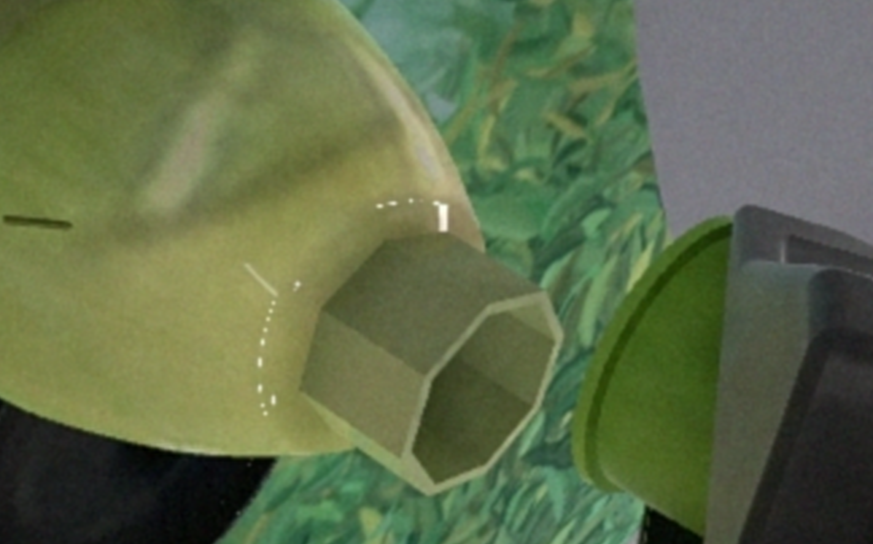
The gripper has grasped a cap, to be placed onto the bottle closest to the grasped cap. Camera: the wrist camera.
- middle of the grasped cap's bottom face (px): [669, 354]
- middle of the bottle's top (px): [486, 394]
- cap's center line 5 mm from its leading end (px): [707, 375]
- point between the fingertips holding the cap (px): [752, 357]
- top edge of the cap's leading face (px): [748, 222]
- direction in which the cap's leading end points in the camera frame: [-0.81, -0.47, 0.34]
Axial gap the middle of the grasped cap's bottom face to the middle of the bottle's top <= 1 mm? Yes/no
no
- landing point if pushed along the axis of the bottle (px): [546, 280]
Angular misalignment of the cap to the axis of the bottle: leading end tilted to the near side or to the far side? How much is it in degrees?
far side, 1°
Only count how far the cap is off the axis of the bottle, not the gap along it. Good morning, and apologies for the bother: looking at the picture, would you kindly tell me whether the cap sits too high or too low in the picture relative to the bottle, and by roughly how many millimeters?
Too high, by 14 mm
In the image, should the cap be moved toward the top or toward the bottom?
Bottom
